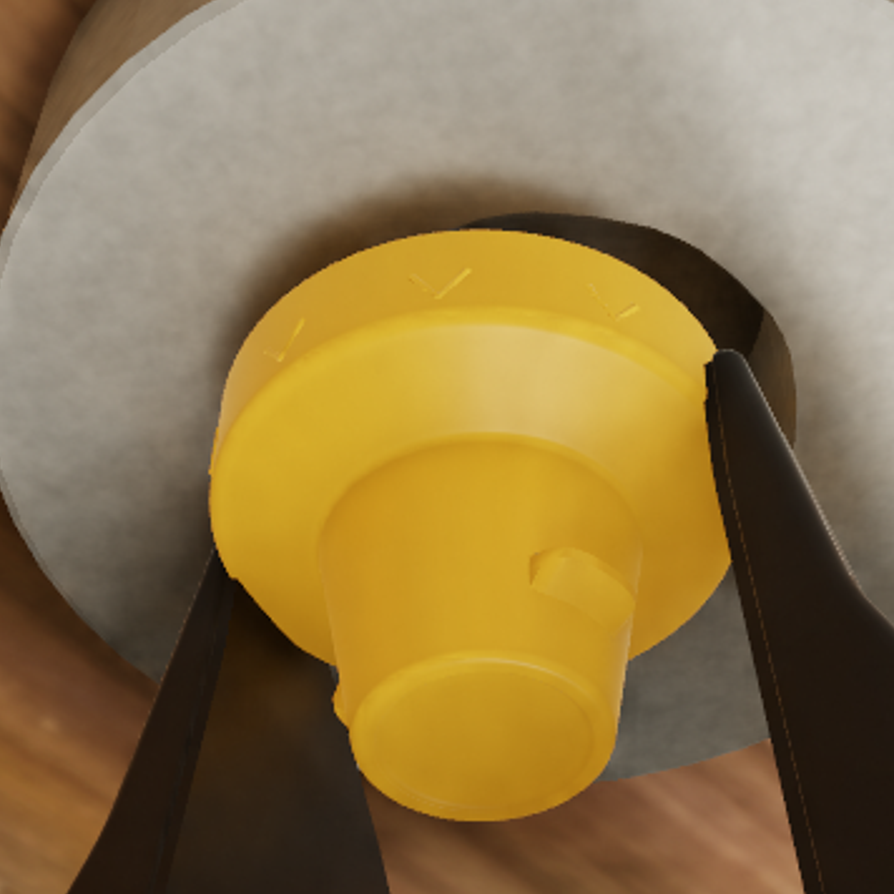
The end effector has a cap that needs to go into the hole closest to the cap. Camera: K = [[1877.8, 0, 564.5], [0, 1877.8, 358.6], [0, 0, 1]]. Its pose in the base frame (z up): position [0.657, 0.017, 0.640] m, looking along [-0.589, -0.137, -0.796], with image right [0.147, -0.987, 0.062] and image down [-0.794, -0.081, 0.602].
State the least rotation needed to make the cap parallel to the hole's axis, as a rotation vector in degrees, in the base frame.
[0, 3, 0]
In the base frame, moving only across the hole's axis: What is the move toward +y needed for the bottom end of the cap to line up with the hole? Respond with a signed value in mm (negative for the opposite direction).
-6
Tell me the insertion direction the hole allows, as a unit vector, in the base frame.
[0.00, 0.00, -1.00]
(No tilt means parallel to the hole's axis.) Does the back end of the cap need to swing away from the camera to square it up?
No
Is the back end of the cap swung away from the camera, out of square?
Yes
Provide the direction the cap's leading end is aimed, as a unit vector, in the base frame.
[0.05, -0.01, -1.00]
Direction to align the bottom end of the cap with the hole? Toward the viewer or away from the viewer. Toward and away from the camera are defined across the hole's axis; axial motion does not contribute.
Away
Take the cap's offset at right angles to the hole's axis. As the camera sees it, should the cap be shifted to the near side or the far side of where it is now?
the far side
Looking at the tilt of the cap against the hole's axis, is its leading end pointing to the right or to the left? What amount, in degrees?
Right, 1.0 degrees
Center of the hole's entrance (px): (542, 430)
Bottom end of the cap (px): (479, 435)
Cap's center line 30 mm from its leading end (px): (483, 737)
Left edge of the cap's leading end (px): (223, 448)
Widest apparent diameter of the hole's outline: 515 px
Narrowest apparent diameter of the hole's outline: 398 px
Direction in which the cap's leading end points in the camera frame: [-0.05, -0.64, 0.76]
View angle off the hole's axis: 39.3 degrees
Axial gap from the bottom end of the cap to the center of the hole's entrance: 7 mm
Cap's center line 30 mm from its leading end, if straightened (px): (490, 721)
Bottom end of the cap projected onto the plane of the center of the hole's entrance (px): (476, 379)
